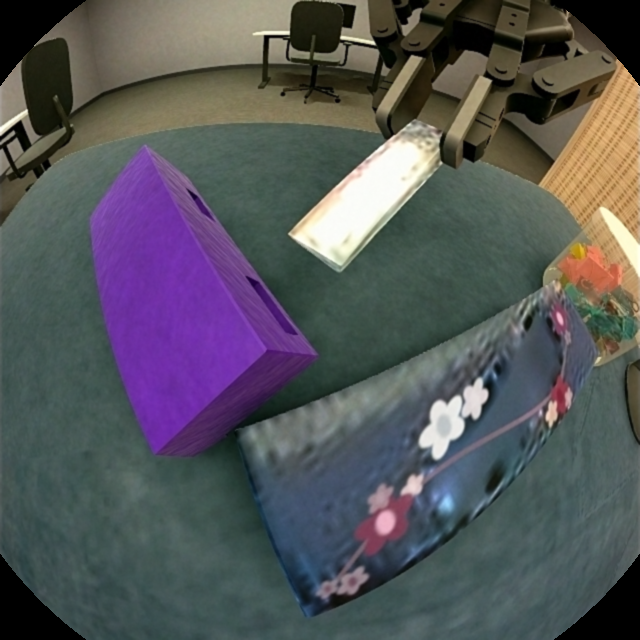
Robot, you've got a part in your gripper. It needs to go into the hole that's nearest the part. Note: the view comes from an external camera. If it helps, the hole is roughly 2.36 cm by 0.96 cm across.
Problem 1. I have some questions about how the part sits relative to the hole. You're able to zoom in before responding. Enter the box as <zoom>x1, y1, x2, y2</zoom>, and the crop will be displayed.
<zoom>190, 40, 570, 420</zoom>
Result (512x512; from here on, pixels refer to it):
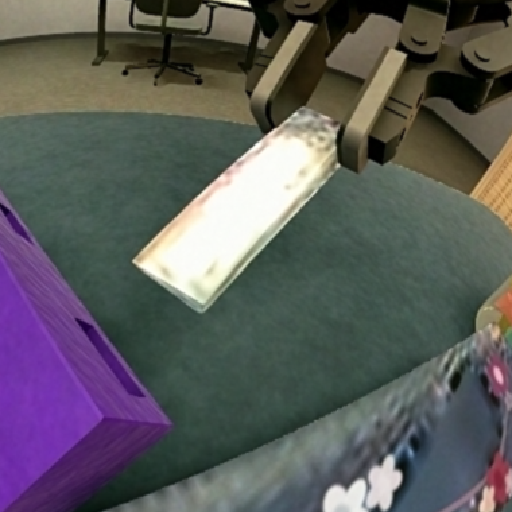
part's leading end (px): (166, 290)
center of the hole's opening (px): (108, 356)
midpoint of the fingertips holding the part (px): (317, 121)
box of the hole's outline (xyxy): [75, 318, 143, 397]
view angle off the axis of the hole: 77°
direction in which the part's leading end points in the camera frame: [-0.63, 0.76, -0.16]
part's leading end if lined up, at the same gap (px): (173, 297)
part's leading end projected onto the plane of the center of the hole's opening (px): (103, 348)
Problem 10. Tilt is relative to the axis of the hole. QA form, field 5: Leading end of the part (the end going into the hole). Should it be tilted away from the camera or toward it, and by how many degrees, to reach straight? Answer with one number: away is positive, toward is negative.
18°
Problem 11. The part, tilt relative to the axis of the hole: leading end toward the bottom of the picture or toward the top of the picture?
down
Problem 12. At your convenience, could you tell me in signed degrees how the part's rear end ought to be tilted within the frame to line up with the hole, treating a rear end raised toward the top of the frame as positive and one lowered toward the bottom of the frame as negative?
-5°
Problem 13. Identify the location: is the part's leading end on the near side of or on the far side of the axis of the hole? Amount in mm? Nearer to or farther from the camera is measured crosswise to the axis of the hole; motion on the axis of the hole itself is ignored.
far side, 1 mm
